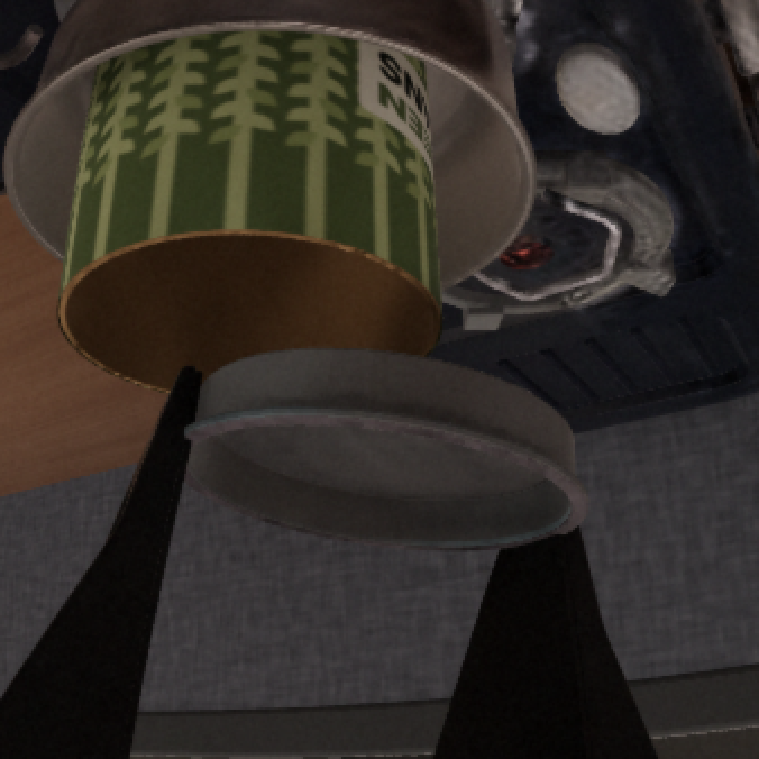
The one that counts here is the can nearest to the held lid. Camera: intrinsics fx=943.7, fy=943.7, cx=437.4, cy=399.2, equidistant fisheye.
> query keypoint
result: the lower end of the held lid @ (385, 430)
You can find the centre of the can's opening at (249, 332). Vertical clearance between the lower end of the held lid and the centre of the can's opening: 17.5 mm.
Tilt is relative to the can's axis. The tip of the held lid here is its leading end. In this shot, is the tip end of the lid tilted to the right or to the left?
It's tilted to the right.

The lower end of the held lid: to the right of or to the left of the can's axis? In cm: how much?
right, 2.17 cm

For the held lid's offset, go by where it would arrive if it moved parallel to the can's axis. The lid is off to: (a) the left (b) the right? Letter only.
b

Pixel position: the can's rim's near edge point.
(236, 233)

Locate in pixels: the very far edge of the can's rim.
(259, 401)

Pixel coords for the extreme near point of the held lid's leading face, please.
(401, 350)

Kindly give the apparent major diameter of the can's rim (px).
368 px

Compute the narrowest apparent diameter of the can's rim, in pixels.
165 px

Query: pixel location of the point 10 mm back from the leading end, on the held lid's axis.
(376, 491)

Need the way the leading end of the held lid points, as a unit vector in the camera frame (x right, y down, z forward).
[0.11, -0.92, 0.38]

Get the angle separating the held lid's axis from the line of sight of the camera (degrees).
70°

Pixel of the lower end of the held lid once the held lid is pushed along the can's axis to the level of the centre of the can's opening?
(382, 329)
